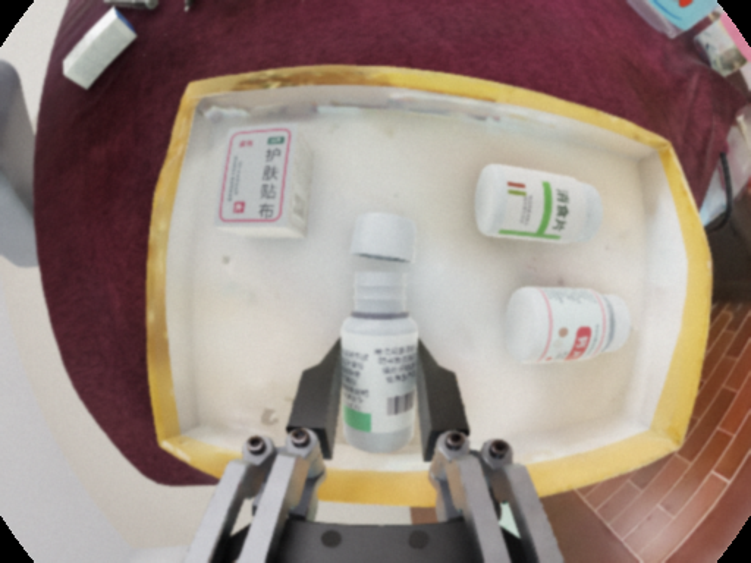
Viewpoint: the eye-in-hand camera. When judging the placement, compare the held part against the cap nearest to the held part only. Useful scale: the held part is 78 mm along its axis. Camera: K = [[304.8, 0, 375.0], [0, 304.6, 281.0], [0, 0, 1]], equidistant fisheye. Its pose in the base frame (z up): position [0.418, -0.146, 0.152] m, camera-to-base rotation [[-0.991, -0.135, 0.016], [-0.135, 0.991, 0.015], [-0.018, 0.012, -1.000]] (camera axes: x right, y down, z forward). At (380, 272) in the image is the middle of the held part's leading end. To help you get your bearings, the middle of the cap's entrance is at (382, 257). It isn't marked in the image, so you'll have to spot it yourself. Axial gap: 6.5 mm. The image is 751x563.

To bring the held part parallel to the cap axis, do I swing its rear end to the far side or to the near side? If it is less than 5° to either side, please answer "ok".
ok
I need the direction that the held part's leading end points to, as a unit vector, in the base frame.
[0.13, -0.99, -0.01]
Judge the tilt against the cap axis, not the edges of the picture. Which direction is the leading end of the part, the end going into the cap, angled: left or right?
left
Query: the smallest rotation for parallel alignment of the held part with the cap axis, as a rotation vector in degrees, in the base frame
[-1, 0, -7]
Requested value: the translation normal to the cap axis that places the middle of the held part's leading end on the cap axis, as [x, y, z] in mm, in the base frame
[0.0, 0.0, -0.9]
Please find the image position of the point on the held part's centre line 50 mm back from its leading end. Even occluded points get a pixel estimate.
(379, 384)
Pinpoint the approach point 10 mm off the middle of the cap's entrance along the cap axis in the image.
(379, 280)
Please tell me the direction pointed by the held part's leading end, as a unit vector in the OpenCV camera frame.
[0.01, -1.00, 0.00]
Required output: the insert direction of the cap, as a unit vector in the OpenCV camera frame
[0.14, -0.99, -0.02]
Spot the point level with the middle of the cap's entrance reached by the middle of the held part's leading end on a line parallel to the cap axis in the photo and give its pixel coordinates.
(382, 257)
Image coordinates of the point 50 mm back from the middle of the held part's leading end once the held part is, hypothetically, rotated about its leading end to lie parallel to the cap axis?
(364, 383)
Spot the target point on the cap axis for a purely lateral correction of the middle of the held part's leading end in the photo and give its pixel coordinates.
(380, 272)
